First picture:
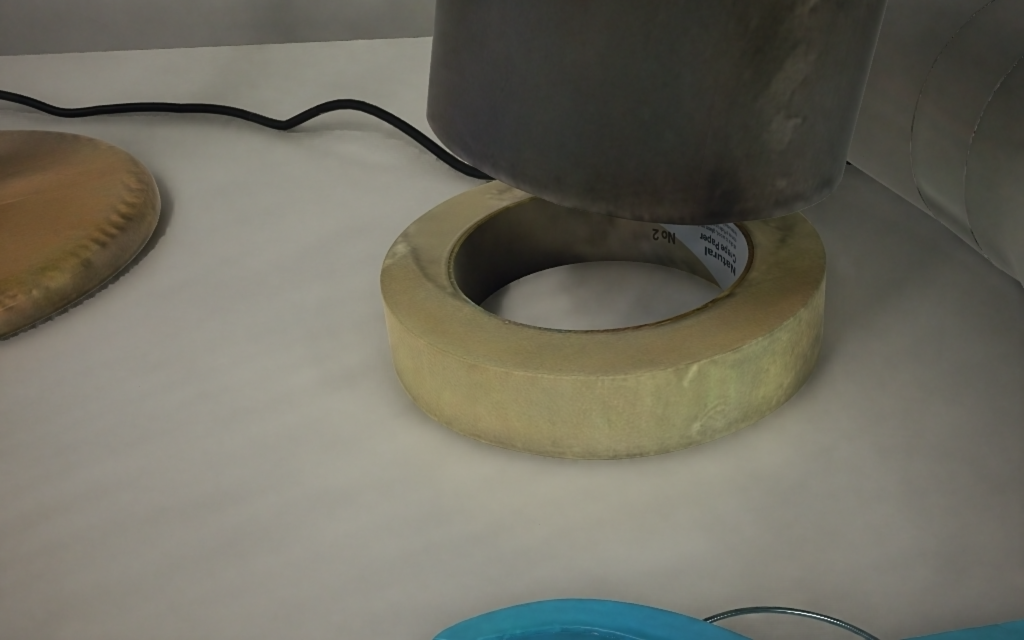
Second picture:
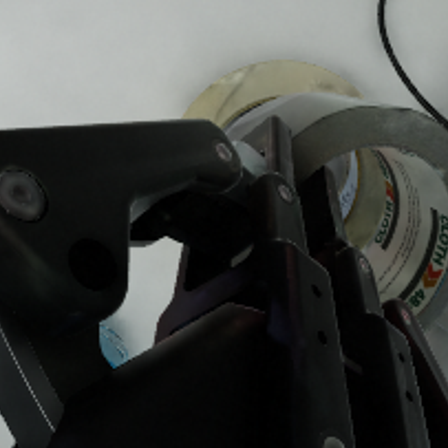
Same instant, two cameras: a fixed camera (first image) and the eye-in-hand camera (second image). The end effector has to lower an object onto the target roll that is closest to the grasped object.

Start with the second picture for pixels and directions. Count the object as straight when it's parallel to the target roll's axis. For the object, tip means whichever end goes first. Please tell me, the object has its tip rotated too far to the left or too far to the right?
Too far to the left.
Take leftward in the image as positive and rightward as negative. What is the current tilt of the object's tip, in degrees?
7°
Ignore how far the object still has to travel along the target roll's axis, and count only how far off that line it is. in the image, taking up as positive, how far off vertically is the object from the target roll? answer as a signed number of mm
-10.8 mm
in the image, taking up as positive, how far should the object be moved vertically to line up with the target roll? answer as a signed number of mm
+10.8 mm
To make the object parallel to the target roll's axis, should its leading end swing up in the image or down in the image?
down
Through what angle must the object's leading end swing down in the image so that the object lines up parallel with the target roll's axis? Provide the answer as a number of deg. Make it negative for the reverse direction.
8
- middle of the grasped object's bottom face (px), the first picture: (634,136)
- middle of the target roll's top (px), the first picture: (598,251)
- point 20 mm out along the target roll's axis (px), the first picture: (594,182)
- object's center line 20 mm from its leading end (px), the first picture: (648,57)
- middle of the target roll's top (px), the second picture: (284,178)
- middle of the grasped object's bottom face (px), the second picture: (308,212)
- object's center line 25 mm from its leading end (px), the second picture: (334,233)
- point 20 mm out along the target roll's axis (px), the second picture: (294,183)
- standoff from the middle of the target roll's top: 33.6 mm
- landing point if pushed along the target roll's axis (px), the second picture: (289,199)
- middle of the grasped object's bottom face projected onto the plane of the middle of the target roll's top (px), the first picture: (638,256)
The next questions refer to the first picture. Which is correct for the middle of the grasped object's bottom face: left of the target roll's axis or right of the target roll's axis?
right
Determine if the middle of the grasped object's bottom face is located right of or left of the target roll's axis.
right
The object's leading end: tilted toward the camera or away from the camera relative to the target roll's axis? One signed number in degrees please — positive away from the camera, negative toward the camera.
-2
